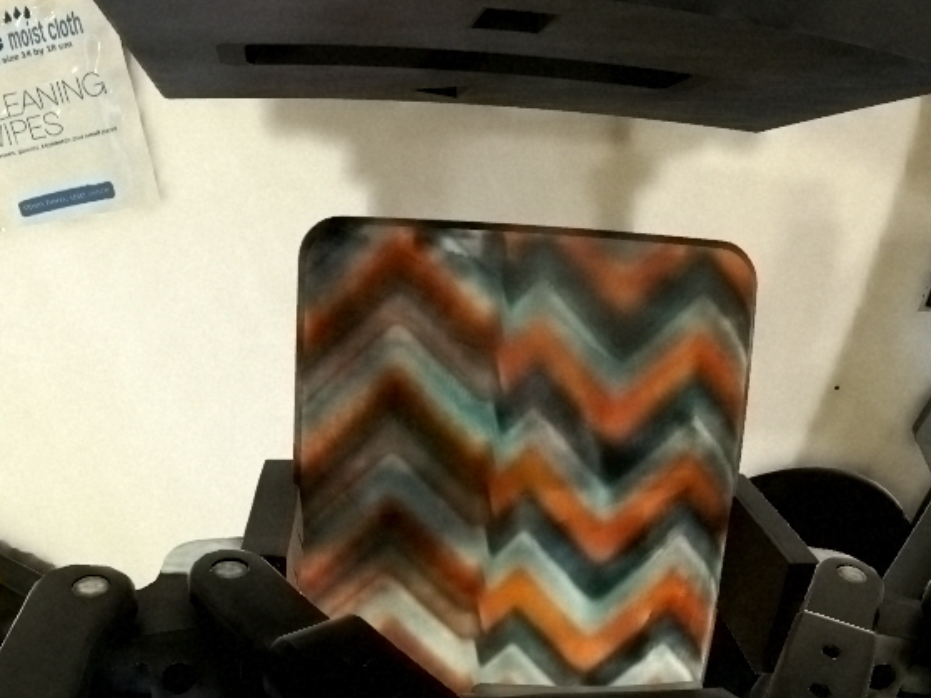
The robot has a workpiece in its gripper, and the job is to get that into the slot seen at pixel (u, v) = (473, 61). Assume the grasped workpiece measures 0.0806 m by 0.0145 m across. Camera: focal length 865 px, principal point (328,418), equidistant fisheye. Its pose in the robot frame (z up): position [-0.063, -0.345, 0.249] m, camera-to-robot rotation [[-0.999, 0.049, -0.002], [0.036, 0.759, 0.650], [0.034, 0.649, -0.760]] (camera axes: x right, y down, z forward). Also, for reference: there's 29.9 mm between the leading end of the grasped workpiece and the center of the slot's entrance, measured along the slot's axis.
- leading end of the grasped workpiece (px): (535,226)
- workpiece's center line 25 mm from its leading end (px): (527,369)
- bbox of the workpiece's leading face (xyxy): [315, 214, 749, 242]
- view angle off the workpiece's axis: 88 degrees
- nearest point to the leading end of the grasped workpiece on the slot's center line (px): (473,225)
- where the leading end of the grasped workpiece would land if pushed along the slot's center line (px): (535,58)
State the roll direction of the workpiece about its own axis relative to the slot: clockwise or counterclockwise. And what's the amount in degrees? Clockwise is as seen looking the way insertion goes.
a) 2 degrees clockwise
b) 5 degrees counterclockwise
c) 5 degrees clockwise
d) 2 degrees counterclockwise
b
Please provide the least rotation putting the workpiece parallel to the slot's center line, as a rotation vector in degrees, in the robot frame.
[1, -1, 1]
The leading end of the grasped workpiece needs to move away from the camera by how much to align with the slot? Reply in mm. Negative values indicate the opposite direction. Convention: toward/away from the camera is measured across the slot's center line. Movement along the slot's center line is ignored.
4
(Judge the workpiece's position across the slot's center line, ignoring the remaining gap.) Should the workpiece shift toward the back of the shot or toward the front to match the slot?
Toward the back
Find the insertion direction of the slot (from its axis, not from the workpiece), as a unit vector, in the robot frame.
[-0.06, -0.86, -0.51]
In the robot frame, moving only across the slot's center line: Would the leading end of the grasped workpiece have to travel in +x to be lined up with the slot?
yes
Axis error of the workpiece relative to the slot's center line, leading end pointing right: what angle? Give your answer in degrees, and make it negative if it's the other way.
1
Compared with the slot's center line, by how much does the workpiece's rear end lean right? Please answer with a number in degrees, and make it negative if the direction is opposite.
-1
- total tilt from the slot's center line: 1 degree
